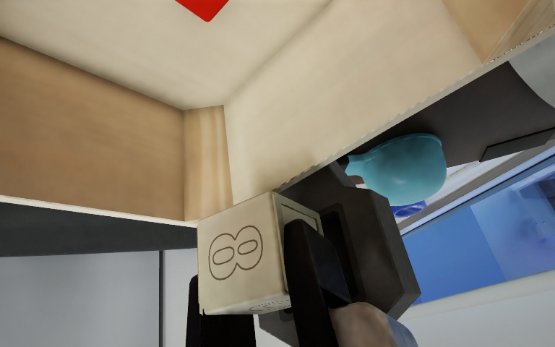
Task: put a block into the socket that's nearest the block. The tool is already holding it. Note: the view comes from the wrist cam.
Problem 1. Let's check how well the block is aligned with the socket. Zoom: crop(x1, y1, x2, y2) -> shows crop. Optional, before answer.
crop(160, 67, 440, 347)
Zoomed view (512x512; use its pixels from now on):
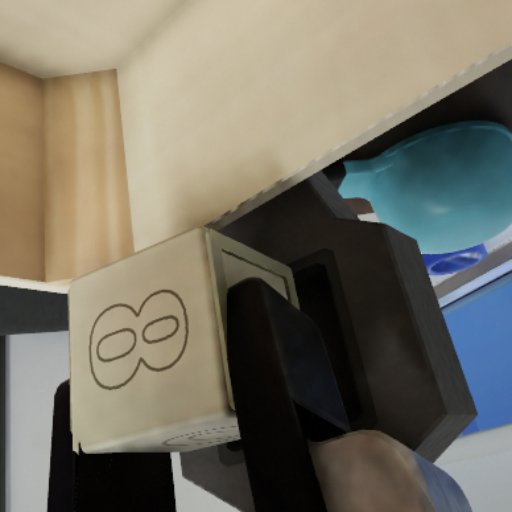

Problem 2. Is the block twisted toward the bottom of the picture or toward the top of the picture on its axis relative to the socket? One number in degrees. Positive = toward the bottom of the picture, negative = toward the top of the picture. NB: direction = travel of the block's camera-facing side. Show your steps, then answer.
Across its leading end, its midline runs from [226, 288] to [250, 437]
Matched to the socket, that would run from [225, 288] to [251, 437]
So it's rolled about 0°
So: 0

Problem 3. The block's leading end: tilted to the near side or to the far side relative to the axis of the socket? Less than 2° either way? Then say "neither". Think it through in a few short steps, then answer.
If it were straight, the block would be seen about 39° from end-on
It's seen about 32° from end-on
Its rear end leans 39 - 32 = 7° to the near side, so its leading end points to the far side
So: Far side

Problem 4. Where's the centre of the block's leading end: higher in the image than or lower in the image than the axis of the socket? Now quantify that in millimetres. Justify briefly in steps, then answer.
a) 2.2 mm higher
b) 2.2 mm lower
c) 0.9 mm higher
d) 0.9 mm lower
Leading end at [237, 358], socket at [275, 358]
Gap along the axis ≈ 15.3 mm
Pushed straight in, it lands at [282, 363]
Its miss has a component of 4.5 px toward the bottom of the picture
Scale that way ≈ 4.9 px/mm
Offset = 4.5 / 4.9 = 0.9 mm
So: d

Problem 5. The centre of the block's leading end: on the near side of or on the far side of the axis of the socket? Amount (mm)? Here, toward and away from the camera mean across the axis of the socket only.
Near side, 2.1 mm

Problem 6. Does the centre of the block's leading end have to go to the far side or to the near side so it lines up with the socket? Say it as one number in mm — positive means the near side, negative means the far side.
-2.1

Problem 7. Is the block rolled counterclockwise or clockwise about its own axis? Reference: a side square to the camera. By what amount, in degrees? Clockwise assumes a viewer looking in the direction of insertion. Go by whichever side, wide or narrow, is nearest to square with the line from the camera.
Counterclockwise, 25°

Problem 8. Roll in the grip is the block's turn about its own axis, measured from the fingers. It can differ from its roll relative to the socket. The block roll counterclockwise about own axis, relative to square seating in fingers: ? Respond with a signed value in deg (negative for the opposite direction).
-10

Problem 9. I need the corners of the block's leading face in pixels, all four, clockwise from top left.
[166, 310], [292, 264], [327, 419], [183, 453]

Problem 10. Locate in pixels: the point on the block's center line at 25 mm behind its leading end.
[157, 340]

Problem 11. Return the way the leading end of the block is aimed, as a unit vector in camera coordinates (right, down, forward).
[0.54, 0.33, 0.77]
